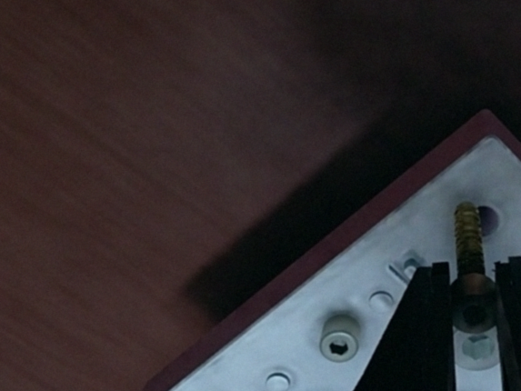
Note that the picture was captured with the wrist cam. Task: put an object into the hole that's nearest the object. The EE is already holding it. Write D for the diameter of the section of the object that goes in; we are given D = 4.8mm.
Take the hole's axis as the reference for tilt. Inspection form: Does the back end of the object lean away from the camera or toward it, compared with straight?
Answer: The back end leans 3.9° away from the camera.
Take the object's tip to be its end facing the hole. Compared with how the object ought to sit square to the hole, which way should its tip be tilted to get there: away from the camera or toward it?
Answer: Away from the camera
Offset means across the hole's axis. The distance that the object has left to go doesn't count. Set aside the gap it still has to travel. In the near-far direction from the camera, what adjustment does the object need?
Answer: Move it farther from the camera.
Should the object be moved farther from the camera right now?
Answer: Yes
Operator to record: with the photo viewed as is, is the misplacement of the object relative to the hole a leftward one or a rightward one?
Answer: Leftward
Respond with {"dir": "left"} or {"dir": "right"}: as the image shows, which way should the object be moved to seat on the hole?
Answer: {"dir": "right"}
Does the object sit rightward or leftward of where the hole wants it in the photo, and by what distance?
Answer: Leftward, 3 mm
